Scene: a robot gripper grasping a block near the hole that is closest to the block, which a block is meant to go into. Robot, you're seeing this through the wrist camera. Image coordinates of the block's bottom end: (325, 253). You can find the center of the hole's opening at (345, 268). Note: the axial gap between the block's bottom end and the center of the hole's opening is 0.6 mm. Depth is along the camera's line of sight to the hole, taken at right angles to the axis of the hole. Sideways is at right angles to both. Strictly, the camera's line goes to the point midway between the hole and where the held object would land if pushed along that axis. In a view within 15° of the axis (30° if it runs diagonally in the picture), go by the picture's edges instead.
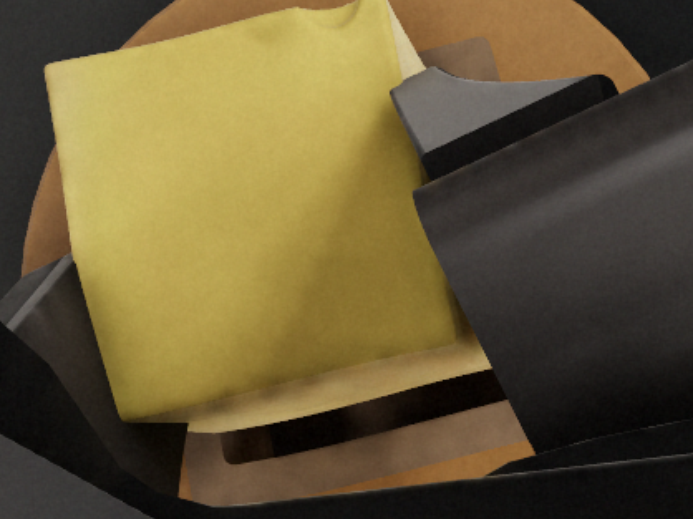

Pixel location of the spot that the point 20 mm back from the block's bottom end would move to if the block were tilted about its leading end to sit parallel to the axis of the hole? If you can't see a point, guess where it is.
(278, 225)
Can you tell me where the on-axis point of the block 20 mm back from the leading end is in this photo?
(279, 225)
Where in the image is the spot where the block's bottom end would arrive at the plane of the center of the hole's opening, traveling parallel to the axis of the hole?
(327, 253)
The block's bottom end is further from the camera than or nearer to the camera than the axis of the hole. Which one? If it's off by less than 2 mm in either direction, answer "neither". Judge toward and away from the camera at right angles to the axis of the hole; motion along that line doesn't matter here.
Further
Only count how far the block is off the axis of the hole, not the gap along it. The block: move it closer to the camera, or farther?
Closer
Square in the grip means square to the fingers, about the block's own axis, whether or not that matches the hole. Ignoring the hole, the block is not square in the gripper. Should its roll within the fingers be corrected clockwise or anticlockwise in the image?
Anticlockwise
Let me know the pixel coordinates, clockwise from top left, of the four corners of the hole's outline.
(168, 155), (460, 72), (543, 394), (226, 470)
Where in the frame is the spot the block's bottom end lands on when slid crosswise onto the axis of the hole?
(344, 267)
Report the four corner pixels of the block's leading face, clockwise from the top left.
(161, 148), (434, 73), (507, 369), (213, 438)
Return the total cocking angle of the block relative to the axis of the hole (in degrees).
0
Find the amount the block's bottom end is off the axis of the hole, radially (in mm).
2.8
